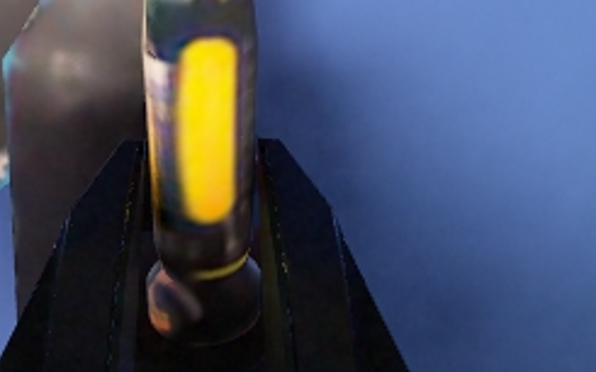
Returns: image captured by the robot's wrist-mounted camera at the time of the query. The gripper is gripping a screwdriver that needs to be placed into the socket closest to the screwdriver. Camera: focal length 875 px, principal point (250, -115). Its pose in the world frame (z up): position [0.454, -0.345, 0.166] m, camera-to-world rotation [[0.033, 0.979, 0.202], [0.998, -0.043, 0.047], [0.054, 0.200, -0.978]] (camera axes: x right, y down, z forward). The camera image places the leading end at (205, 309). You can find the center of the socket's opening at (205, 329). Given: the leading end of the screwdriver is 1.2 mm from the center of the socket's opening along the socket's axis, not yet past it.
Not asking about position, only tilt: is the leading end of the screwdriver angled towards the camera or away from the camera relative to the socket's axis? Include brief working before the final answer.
Leading end at (205, 309)
50 mm back along its center line: (197, 61)
If it were straight, that would be at (190, 69)
The difference has a component of 8.2 px away from the camera
At about 4.49 px/mm, that's 8.2 / 4.49 = 1.8 mm
Its rear end leans asin(1.8 / 50) = 2° that way, so its leading end points towards the camera
Answer: towards
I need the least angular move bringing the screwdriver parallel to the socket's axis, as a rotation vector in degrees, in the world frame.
[0, 2, 1]
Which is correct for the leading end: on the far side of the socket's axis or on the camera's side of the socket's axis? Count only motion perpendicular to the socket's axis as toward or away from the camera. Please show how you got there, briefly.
Leading end at (205, 309), socket at (205, 329)
Gap along the axis ≈ 1.2 mm
Pushed straight in, it lands at (205, 314)
Its miss has a component of 15.0 px away from the camera
Scale that way ≈ 5.41 px/mm
Offset = 15.0 / 5.41 = 2.8 mm
Answer: far side
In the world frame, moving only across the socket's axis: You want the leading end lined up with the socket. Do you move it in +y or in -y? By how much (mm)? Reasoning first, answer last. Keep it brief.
Move right ≈ -0.1 mm, along [-0.01, 1.00, -0.04]
Move away from the camera ≈ -2.8 mm, along [-0.26, -0.04, -0.96]
y: -0.1 × 1.0 + -2.8 × -0.04 = 0.0 mm
Answer: 0.0 mm
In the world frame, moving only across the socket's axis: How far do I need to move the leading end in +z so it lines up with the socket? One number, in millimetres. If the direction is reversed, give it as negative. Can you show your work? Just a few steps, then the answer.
Move right ≈ -0.1 mm, along [-0.01, 1.00, -0.04]
Move away from the camera ≈ -2.8 mm, along [-0.26, -0.04, -0.96]
z: -0.1 × -0.04 + -2.8 × -0.96 = 2.7 mm
Answer: 2.7
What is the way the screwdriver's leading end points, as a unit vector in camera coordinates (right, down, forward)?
[0.00, 0.91, 0.42]
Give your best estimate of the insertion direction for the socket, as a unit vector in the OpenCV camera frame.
[0.02, 0.89, 0.45]
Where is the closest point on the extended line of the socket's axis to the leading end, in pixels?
(205, 324)
